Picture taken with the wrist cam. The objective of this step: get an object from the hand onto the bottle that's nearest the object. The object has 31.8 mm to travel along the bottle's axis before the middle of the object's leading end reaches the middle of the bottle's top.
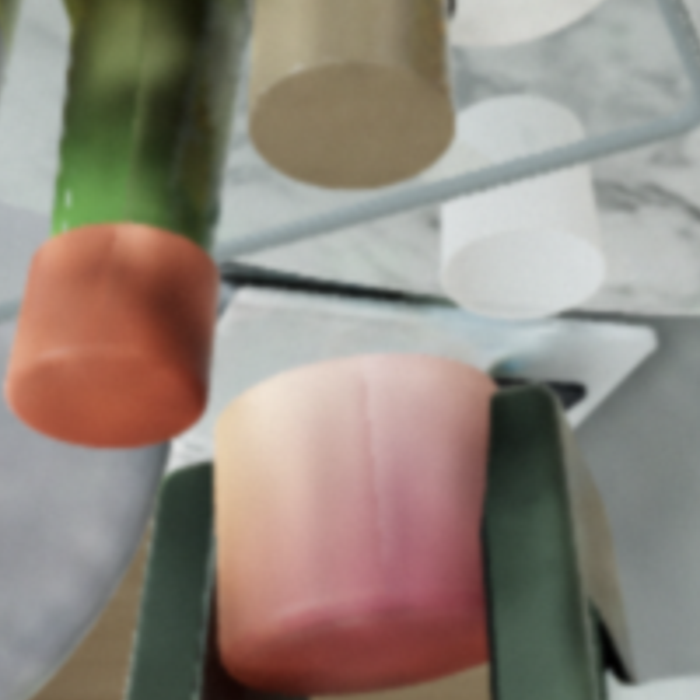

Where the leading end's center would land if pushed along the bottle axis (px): (358,128)
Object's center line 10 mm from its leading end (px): (371,533)
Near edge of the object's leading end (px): (360,353)
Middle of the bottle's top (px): (352,130)
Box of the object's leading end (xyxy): [213, 352, 500, 474]
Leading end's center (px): (358,417)
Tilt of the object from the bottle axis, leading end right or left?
Left
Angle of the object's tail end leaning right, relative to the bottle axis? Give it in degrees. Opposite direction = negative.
6
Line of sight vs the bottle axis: 52°
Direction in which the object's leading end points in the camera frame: [-0.14, -0.78, 0.61]
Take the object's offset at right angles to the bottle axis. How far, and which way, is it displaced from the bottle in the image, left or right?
0.7 mm right
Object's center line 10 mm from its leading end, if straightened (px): (358,530)
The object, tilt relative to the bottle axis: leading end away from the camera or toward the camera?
Toward
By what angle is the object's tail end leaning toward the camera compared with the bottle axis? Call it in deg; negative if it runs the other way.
-4
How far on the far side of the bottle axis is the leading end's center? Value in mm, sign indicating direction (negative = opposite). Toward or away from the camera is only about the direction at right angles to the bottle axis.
-0.3
